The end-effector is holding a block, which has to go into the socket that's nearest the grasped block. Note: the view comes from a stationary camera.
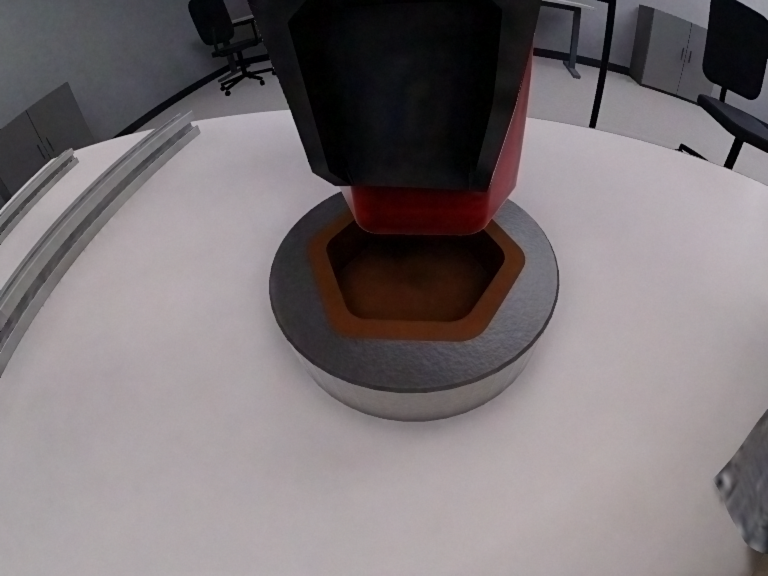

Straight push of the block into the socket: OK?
Not yet. Shift the block 3 mm to the left and 9 mm nearer to the camera. Then guide it straight in.
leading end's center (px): (423, 182)
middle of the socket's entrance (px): (412, 250)
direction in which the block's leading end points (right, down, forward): [0.09, 0.63, 0.77]
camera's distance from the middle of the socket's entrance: 8.5 cm
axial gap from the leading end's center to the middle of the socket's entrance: 14 mm
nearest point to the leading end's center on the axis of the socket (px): (410, 206)
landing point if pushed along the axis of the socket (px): (424, 226)
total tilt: 0°
